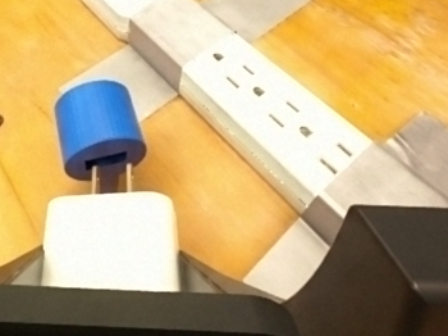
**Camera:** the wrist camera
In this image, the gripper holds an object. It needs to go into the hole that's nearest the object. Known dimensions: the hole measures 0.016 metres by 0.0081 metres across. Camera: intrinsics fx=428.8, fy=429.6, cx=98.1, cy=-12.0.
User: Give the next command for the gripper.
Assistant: Tilt the object's rear end 15° to the right and 4° away from the viewer, pivoting on its leading end. Twist it 11° clockwise, as seen from its rear end. Shift the object 2.1 mm to the left and 0.7 mm toward the viewer. Then slide it straight in.
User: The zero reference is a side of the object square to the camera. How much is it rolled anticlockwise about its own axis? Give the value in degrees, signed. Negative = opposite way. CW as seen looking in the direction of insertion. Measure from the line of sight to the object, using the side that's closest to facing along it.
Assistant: +12
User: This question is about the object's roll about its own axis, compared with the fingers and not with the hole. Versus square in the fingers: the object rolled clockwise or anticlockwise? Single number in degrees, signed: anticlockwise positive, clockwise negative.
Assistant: +13
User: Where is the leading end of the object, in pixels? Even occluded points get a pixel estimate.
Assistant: [113, 166]
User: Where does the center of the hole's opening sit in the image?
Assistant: [106, 160]
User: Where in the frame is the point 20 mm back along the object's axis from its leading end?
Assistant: [112, 223]
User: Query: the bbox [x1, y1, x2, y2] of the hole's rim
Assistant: [84, 151, 127, 170]
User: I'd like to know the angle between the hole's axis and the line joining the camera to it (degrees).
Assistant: 66
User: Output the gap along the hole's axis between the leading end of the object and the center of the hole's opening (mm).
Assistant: 2.3
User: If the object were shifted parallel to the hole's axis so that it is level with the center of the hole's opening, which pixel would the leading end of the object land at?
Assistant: [111, 160]
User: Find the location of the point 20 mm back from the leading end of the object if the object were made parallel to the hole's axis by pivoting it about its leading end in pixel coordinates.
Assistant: [127, 223]
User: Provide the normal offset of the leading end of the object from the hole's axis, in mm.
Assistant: 2.2
